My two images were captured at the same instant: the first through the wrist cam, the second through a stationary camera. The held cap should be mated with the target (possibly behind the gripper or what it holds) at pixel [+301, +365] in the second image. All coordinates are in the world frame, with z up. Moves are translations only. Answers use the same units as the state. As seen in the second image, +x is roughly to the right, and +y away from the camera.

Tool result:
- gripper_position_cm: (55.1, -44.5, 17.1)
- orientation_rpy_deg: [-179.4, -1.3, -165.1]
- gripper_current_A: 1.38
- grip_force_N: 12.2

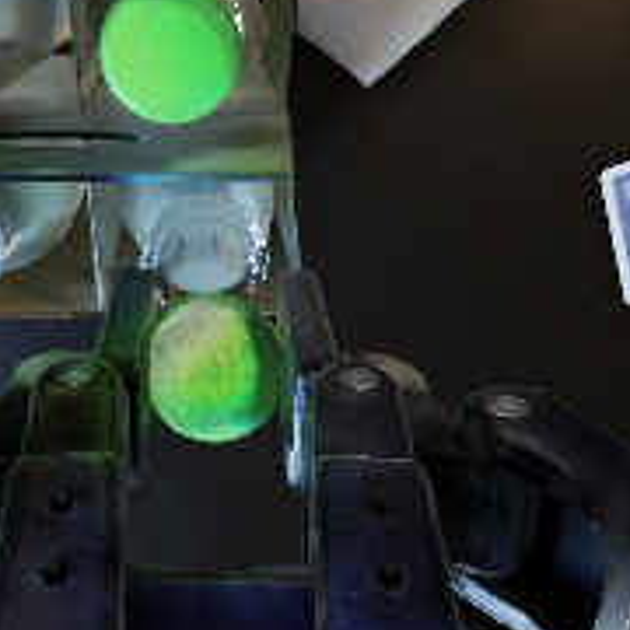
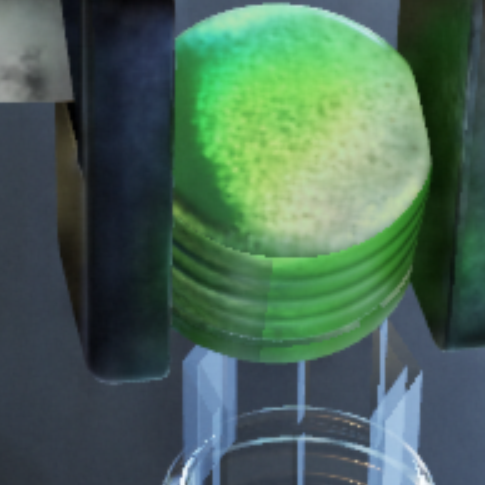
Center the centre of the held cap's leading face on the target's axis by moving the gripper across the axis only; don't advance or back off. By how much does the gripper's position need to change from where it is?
(0.3, -0.8, 0.0)
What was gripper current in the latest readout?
1.38 A
